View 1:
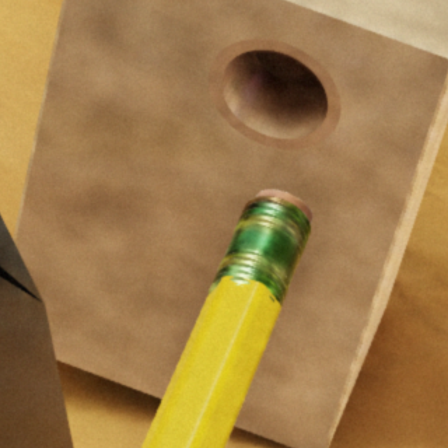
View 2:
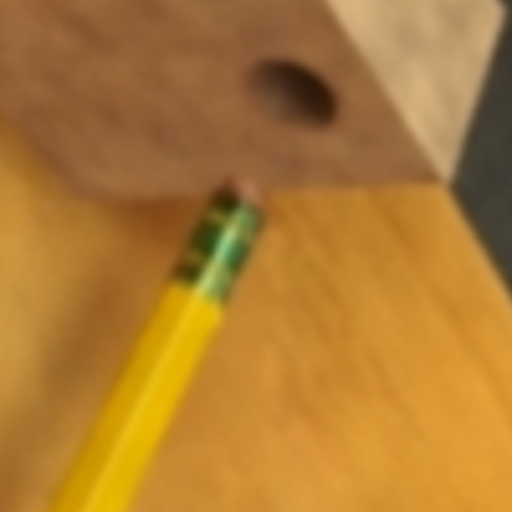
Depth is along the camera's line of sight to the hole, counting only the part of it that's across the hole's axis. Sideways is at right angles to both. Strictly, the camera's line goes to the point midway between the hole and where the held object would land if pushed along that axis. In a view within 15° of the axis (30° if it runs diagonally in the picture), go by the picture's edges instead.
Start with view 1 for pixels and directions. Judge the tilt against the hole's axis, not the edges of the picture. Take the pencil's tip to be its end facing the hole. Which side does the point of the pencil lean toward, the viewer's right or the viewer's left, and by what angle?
The viewer's left, 2°

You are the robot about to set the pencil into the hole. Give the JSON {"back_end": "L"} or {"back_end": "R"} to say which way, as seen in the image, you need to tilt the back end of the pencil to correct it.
{"back_end": "L"}

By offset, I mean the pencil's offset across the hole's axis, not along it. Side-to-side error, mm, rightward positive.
7 mm

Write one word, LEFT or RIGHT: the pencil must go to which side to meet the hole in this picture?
LEFT

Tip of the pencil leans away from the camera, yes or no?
No

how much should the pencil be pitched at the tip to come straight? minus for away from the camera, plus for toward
-4°

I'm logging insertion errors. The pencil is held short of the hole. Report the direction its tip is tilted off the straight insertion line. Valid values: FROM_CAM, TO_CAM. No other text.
TO_CAM

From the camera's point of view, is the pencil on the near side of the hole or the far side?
The far side.
